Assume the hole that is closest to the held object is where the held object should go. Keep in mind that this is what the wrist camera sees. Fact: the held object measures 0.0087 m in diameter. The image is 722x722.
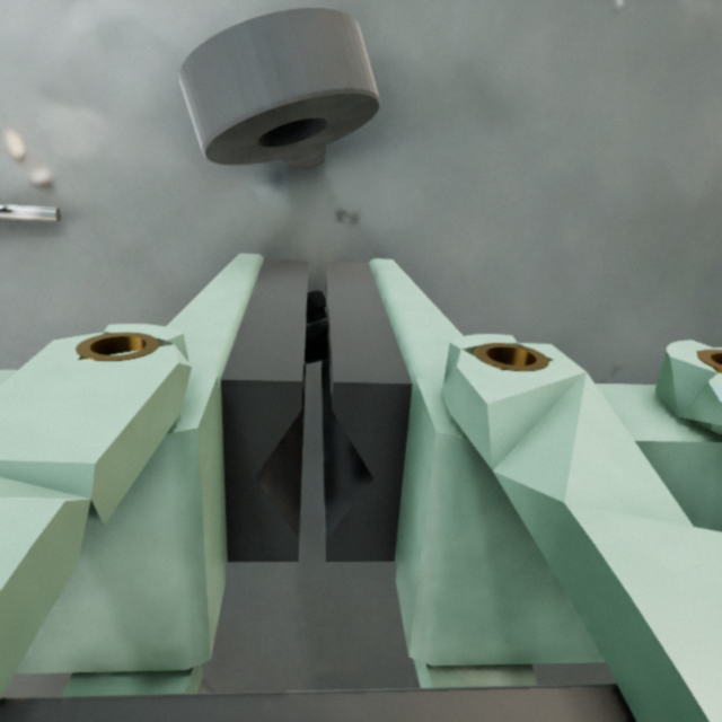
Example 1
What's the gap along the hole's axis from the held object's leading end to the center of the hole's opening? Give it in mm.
25.2 mm
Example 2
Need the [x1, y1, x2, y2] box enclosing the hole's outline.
[257, 117, 328, 147]
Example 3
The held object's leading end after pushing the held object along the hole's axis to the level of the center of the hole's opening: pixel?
(262, 145)
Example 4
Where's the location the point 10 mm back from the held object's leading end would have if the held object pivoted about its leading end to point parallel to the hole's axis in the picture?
(324, 349)
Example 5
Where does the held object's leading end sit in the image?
(307, 292)
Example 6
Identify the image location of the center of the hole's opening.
(293, 133)
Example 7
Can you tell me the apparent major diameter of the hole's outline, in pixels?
74 px
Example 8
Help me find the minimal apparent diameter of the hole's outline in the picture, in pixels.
21 px
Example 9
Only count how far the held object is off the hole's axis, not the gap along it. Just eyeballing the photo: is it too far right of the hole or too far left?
It's too far left.
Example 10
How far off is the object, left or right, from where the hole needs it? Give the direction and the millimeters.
5.4 mm left
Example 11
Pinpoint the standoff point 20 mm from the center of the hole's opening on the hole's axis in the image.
(329, 253)
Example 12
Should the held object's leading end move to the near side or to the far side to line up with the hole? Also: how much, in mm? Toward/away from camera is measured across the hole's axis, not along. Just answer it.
near side, 1.7 mm
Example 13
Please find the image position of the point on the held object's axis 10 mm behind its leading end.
(325, 349)
